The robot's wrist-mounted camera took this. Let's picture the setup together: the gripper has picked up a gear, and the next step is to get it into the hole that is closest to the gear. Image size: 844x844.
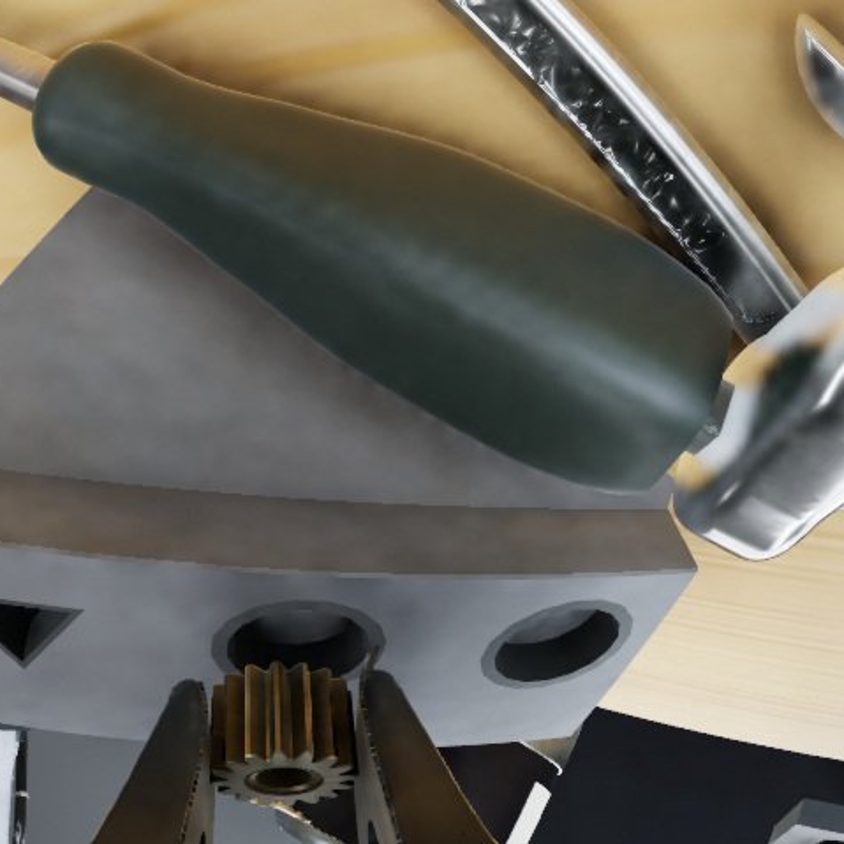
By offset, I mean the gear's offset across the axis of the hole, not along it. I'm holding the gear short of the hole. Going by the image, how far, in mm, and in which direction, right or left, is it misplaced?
2.7 mm, left

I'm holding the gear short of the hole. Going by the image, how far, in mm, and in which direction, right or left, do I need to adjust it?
2.7 mm, right

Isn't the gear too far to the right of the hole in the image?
No

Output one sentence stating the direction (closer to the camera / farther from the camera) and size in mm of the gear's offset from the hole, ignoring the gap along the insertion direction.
The gear is 2.0 mm closer to the camera.

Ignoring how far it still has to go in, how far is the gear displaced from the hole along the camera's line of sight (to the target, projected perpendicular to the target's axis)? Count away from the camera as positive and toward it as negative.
-2.0 mm
